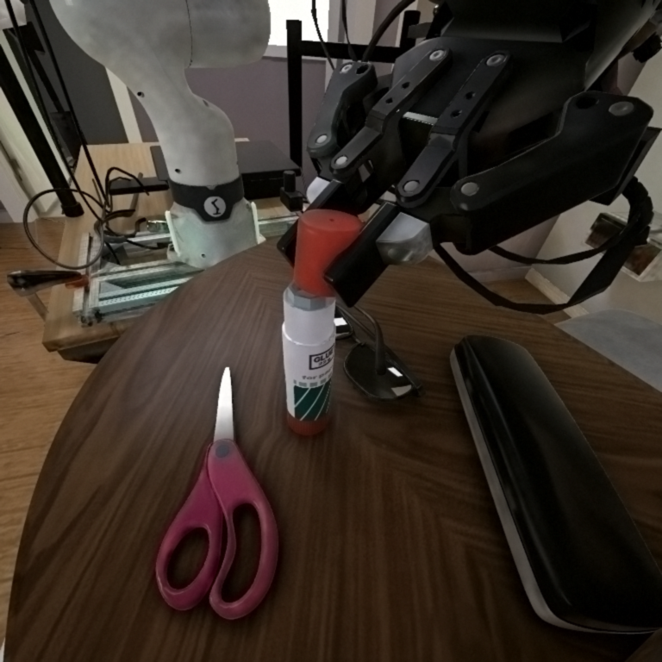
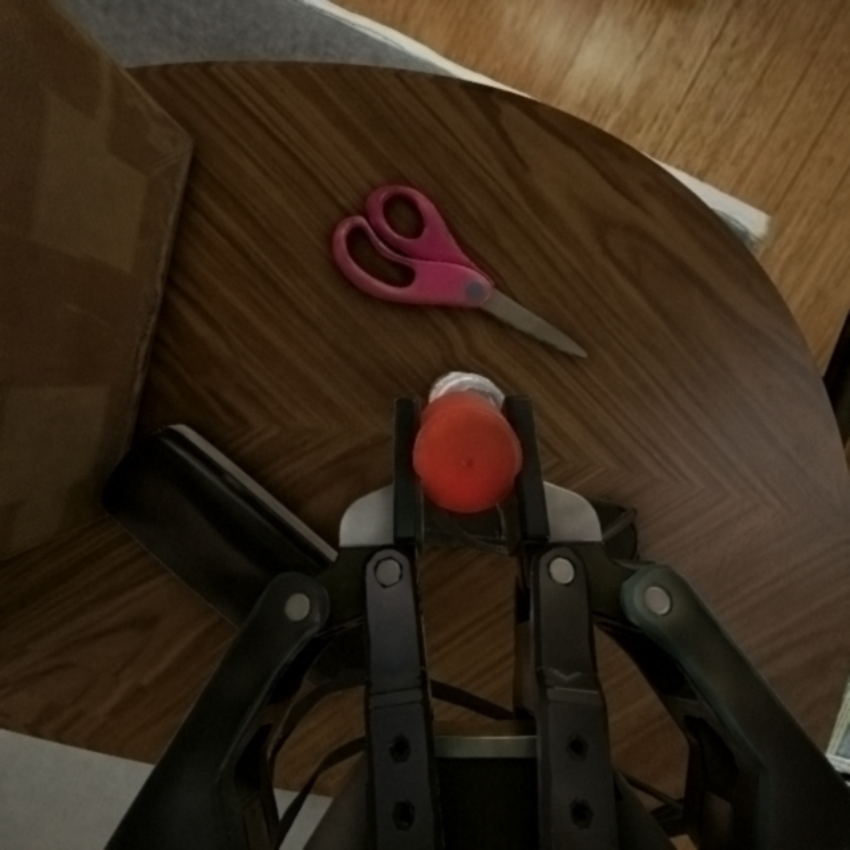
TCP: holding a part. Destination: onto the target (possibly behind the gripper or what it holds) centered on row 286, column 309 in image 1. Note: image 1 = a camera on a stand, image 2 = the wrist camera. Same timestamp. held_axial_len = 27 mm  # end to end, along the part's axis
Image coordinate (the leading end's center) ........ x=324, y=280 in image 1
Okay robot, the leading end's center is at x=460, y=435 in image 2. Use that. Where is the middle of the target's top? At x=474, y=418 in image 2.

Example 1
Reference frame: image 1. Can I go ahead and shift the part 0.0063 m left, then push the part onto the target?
Not yet. Swing the part's rear end 5° left and 3° toward the camera, pivoting on its leading end. Then make that move, and push it straight on.

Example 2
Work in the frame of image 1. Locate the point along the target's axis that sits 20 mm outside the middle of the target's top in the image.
x=310, y=244

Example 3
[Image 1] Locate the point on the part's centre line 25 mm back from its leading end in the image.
x=332, y=223

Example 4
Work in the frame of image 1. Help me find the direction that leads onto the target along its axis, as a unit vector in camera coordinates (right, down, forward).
[-0.05, 0.74, 0.67]

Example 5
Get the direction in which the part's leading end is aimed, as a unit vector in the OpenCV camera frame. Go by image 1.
[-0.14, 0.78, 0.61]

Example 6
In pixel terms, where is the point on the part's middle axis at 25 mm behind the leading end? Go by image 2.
x=467, y=461

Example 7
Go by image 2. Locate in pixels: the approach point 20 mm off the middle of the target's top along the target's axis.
x=482, y=427

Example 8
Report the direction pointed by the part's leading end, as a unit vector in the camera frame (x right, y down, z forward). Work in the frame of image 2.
[0.01, -0.22, 0.97]

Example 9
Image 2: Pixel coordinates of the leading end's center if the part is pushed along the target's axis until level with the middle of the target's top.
x=459, y=433

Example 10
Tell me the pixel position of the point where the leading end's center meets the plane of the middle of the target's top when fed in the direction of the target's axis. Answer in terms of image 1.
x=323, y=287

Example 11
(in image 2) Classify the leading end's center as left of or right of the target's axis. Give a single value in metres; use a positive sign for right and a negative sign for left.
-0.0043

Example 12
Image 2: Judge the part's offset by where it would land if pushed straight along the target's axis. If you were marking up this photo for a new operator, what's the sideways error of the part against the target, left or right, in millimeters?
Left, 4.3 mm
